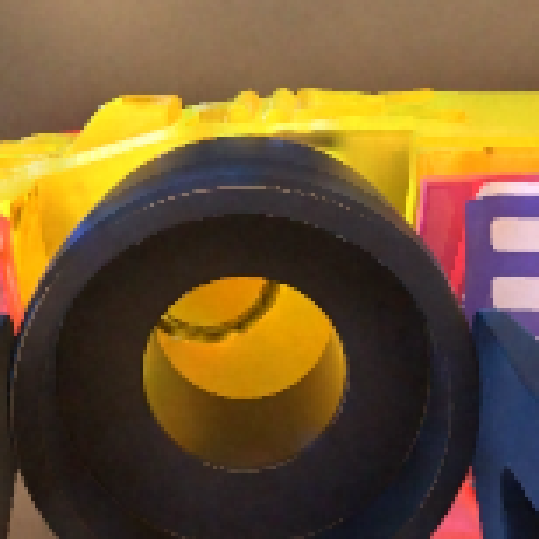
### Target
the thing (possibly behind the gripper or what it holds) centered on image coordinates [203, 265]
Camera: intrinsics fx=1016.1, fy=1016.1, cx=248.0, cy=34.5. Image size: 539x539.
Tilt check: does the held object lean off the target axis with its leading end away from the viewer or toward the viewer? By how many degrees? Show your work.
Leading end at [244, 313]
20 mm back along its center line: [244, 396]
If it were straight, that would be at [231, 373]
The difference has a component of 18.9 px away from the viewer
At about 9.83 px/mm, that's 18.9 / 9.83 = 1.9 mm
Its rear end leans asin(1.9 / 20) = 5° that way, so its leading end points toward the viewer
Answer: 5 degrees toward
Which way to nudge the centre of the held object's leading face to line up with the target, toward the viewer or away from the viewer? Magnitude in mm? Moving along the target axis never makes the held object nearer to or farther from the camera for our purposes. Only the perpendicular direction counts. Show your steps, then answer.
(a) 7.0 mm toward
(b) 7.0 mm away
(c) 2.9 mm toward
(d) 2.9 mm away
Leading end at [244, 313], target at [203, 265]
Gap along the axis ≈ 4.3 mm
Pushed straight on, it lands at [246, 302]
Its miss has a component of 22.8 px away from the viewer
Scale that way ≈ 7.97 px/mm
Offset = 22.8 / 7.97 = 2.9 mm
Answer: c
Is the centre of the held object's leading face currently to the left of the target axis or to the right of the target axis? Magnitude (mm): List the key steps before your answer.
Leading end at [244, 313], target at [203, 265]
Gap along the axis ≈ 4.3 mm
Pushed straight on, it lands at [246, 302]
Its miss has a component of 52.1 px to the right
Scale that way ≈ 8.07 px/mm
Offset = 52.1 / 8.07 = 6.5 mm
Answer: 6.5 mm right
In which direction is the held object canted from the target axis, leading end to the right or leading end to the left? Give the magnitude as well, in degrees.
6 degrees left
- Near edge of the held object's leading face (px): [300, 141]
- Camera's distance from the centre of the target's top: 13.0 cm
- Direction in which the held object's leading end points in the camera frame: [-0.01, -0.15, 0.99]
